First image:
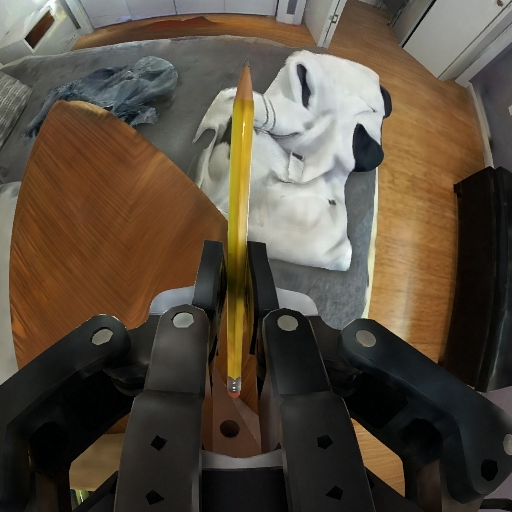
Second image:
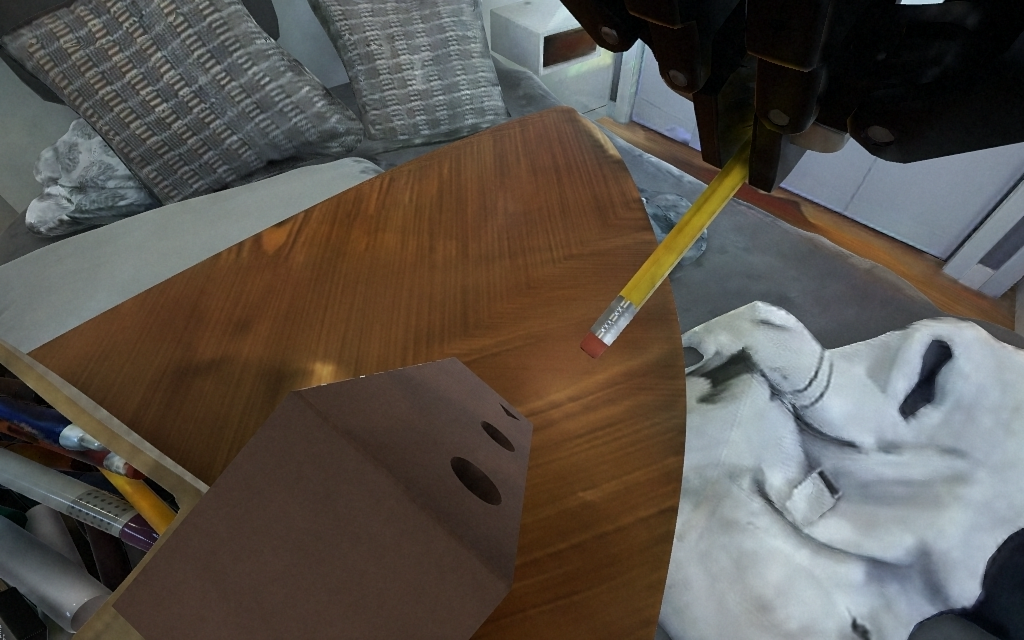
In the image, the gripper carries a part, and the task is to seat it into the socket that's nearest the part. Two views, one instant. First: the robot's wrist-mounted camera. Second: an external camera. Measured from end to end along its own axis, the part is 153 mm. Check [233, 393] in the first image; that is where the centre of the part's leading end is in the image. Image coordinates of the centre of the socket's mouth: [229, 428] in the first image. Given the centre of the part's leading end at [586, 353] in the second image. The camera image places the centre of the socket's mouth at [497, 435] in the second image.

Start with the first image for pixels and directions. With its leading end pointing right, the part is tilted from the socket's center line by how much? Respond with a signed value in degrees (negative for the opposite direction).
0
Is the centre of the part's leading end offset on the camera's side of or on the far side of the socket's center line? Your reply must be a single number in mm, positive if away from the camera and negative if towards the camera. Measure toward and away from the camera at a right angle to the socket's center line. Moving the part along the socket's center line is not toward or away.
5.9
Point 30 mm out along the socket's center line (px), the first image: [229, 405]
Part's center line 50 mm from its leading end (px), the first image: [235, 328]
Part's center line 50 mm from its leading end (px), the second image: [698, 218]
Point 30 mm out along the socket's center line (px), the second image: [566, 353]
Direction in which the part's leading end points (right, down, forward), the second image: [-0.63, 0.77, 0.02]
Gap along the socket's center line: 33.6 mm
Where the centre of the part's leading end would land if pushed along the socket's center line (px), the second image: [511, 442]
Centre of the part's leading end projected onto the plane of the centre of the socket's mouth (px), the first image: [233, 421]
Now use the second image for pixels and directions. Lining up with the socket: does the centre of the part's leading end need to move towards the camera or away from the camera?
Towards
